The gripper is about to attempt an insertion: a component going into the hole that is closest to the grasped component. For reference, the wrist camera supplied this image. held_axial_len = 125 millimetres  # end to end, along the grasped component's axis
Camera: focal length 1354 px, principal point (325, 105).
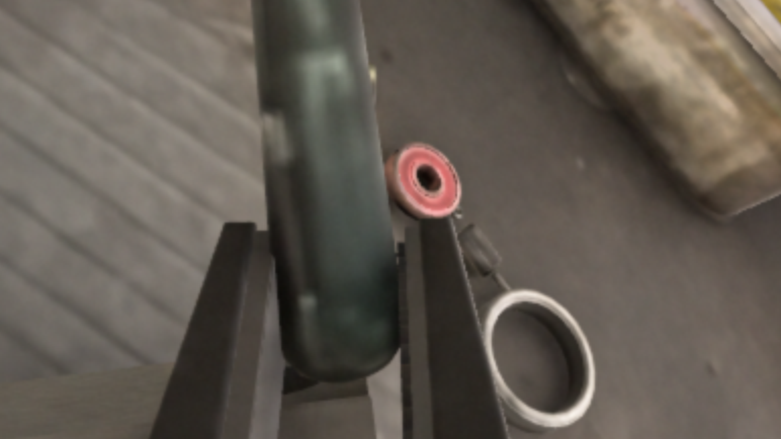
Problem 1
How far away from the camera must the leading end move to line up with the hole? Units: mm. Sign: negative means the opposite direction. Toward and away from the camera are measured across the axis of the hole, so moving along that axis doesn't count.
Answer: 8.1
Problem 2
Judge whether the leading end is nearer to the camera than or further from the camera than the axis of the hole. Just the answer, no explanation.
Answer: nearer
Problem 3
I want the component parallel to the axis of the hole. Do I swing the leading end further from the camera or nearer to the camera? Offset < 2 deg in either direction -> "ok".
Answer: nearer
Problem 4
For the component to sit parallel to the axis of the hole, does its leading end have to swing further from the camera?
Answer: no
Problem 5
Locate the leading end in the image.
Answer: (346, 375)
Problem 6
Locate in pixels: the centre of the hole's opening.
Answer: (248, 385)
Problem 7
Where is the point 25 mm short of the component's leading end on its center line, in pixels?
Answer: (325, 218)
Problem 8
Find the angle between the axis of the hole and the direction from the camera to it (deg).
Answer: 75
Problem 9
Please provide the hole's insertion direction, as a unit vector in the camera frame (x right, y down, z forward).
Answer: [0.12, 0.99, 0.06]
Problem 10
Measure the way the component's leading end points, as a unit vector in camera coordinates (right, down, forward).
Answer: [0.12, 0.91, 0.40]
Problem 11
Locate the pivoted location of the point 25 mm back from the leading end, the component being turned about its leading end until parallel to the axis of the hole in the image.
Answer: (324, 198)
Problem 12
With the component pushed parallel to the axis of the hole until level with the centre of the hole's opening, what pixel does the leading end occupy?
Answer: (348, 386)
